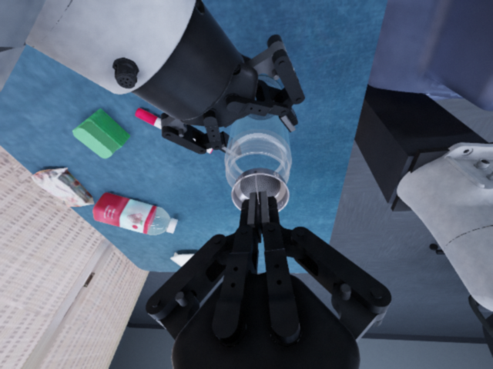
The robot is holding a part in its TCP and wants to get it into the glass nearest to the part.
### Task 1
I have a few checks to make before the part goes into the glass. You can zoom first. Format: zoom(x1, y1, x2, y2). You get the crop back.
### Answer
zoom(210, 120, 330, 240)
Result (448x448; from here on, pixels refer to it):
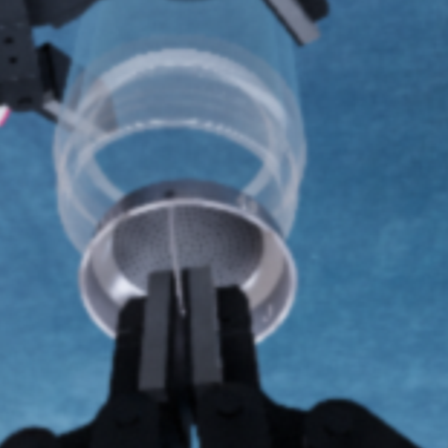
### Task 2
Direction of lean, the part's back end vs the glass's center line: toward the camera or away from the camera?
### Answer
toward
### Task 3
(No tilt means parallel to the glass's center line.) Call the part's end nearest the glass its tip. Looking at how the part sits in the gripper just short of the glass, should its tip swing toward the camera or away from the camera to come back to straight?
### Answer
Its tip should swing 6.0° toward the camera.
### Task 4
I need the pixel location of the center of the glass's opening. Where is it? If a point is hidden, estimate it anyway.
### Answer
(175, 214)
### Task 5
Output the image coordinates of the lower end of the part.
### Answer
(187, 248)
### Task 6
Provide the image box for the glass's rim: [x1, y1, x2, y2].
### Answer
[69, 130, 283, 284]
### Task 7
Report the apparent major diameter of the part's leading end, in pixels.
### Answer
170 px
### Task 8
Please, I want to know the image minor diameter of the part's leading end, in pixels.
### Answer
130 px
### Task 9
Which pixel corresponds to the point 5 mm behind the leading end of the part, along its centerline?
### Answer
(187, 261)
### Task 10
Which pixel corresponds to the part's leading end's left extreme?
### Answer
(102, 245)
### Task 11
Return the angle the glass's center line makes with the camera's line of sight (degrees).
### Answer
42.8 degrees
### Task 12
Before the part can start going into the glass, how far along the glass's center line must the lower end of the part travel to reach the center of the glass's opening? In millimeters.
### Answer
12.4 mm
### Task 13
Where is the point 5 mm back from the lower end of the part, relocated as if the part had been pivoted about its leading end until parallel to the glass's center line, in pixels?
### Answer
(186, 262)
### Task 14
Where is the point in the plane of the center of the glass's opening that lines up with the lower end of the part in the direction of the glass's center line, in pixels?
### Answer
(188, 214)
